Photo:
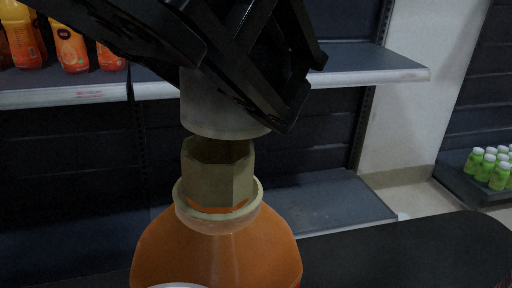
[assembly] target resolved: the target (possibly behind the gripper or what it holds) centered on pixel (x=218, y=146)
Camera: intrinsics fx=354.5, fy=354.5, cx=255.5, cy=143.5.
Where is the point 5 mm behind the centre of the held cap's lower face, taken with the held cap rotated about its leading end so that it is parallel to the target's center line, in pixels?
[228, 106]

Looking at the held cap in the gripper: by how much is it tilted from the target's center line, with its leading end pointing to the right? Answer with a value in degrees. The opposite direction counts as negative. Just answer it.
-1

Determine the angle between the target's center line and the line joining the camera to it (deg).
59°

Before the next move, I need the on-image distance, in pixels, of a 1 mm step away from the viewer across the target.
1.5

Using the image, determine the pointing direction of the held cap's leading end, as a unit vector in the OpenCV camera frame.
[-0.07, 0.89, 0.45]

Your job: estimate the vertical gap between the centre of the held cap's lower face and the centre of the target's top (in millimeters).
8.4 mm

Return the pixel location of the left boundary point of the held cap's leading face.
[180, 118]

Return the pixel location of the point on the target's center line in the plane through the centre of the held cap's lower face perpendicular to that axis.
[218, 124]

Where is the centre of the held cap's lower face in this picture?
[228, 120]

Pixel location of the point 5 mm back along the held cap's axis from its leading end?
[228, 106]

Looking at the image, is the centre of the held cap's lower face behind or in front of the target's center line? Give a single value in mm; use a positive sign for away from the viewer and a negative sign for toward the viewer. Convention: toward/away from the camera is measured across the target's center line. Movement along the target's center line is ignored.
3.8

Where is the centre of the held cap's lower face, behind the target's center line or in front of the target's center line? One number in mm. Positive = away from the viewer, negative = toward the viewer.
3.8

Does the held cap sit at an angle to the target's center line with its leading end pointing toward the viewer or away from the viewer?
toward

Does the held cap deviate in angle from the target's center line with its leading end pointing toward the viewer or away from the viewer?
toward

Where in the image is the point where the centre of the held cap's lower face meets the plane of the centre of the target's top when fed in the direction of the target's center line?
[228, 141]

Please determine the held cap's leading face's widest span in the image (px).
95 px

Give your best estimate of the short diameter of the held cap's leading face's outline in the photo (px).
37 px
